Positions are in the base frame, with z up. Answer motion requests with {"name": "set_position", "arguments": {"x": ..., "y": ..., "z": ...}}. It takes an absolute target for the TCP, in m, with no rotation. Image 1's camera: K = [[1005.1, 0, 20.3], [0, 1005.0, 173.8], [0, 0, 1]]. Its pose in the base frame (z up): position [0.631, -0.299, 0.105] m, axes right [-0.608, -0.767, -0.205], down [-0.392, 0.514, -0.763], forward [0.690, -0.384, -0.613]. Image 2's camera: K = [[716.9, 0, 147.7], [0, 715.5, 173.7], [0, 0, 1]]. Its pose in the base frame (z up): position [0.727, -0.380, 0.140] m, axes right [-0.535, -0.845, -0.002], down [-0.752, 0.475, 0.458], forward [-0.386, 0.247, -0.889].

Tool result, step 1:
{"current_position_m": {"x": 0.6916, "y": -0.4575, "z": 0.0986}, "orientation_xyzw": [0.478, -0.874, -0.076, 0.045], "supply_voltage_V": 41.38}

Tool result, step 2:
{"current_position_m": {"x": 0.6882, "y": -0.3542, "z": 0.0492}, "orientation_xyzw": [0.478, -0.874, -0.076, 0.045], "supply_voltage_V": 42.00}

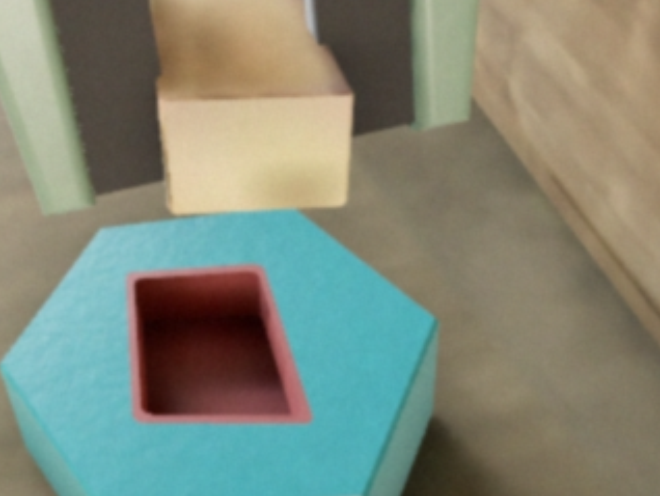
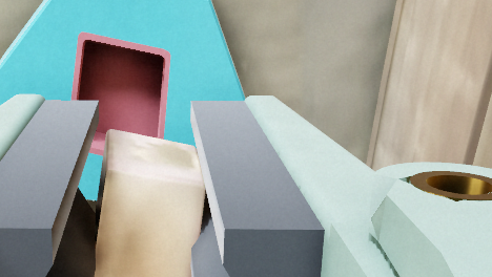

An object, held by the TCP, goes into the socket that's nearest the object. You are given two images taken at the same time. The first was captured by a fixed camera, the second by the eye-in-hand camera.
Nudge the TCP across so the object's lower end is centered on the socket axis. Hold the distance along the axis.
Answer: {"name": "set_position", "arguments": {"x": 0.6936, "y": -0.3518, "z": 0.0492}}
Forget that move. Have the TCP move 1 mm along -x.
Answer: {"name": "set_position", "arguments": {"x": 0.6872, "y": -0.3542, "z": 0.0492}}
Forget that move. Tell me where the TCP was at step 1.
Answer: {"x": 0.6916, "y": -0.4575, "z": 0.0986}
